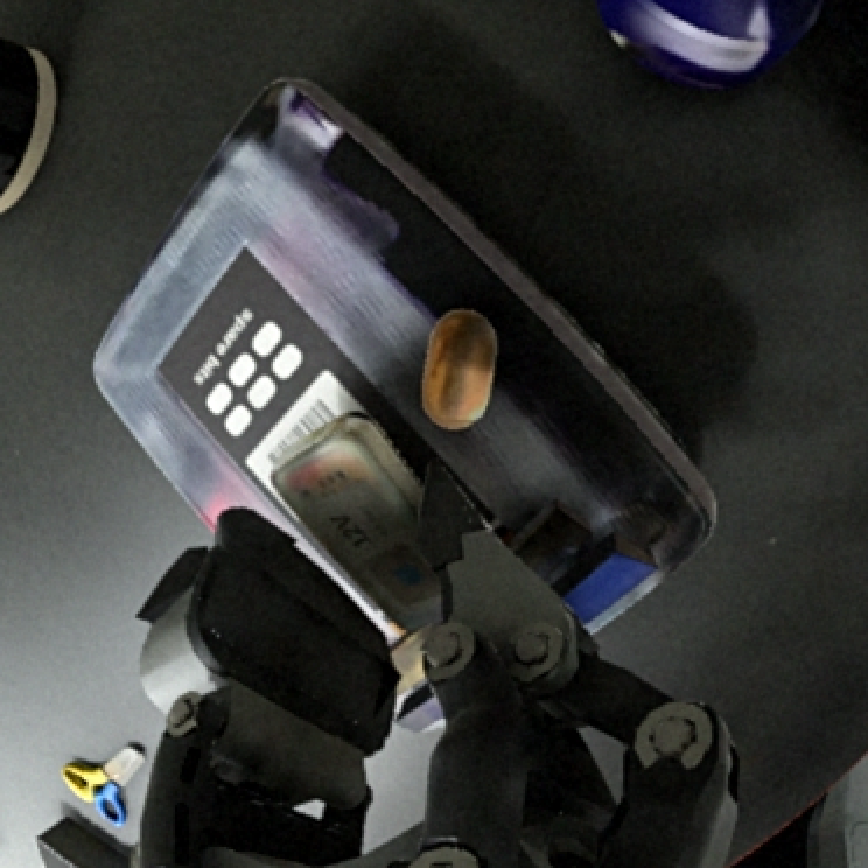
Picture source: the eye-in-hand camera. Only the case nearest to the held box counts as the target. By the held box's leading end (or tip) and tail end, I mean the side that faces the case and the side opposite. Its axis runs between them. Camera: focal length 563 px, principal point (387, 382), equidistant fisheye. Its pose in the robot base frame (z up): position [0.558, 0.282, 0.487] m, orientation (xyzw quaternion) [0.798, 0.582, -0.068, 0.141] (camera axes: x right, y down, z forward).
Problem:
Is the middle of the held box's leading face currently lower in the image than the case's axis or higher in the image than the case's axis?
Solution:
Lower

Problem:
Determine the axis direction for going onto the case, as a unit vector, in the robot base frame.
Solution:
[0.00, 0.00, -1.00]

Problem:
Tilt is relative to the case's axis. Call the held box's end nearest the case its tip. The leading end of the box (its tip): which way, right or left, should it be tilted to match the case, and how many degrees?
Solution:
Right, 5.0°

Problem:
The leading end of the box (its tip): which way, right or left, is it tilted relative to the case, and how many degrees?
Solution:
Left, 5.0°

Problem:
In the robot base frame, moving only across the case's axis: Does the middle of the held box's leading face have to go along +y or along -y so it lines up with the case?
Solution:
-y

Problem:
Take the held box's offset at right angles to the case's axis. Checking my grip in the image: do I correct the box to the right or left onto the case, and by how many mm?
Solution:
Left, 13.1 mm

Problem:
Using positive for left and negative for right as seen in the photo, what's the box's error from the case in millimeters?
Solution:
-13.1 mm

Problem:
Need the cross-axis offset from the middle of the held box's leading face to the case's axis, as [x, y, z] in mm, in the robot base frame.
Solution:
[-18.9, -7.4, 0.0]

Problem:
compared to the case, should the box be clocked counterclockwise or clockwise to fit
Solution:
counterclockwise

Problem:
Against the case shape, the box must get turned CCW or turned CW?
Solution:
CCW

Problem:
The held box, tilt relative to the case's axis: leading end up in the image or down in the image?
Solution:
Up

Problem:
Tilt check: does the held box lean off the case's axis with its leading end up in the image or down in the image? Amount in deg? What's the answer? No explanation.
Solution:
Up, 14.2°

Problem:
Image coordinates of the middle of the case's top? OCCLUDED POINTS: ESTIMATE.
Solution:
(347, 439)

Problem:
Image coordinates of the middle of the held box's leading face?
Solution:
(388, 517)

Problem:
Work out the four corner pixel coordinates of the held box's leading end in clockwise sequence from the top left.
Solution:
(275, 451), (362, 400), (493, 575), (408, 607)

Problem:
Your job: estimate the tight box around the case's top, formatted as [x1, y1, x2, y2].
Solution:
[73, 76, 722, 737]

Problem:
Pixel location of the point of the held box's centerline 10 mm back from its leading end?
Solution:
(379, 544)

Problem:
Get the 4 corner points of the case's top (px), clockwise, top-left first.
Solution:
(277, 76), (722, 534), (417, 737), (73, 356)

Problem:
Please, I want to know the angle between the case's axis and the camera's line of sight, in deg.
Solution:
24.6°

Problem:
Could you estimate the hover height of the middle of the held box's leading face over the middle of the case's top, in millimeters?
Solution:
9.4 mm

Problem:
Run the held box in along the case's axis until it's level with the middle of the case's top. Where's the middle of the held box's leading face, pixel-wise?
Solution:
(398, 503)

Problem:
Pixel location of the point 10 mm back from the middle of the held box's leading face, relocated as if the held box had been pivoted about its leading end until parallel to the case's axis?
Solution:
(375, 534)

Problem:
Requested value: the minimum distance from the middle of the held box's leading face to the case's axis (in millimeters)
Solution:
20.3 mm
